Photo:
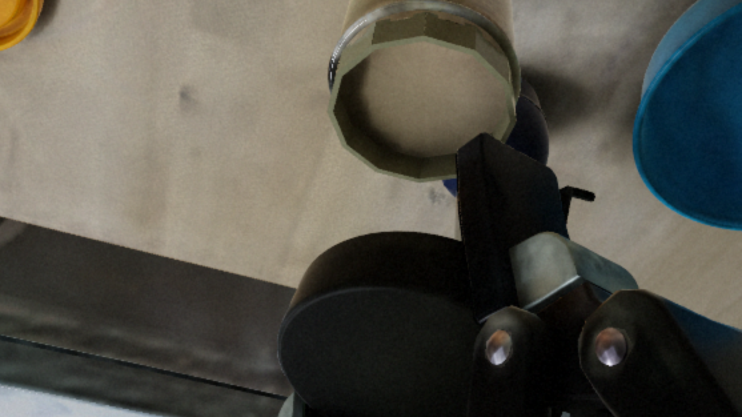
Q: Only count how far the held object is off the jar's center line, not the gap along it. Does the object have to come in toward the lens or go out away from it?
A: in
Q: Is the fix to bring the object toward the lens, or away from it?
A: Toward the lens, 12.5 mm.
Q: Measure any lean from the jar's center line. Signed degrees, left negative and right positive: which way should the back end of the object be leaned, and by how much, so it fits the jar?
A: +8°
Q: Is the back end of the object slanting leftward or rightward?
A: It slants leftward.
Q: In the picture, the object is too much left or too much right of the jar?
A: Too much right
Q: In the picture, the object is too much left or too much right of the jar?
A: Too much right
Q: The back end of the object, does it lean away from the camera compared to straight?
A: No
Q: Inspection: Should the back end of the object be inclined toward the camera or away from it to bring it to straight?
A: The back end should be inclined 6° away from the camera.
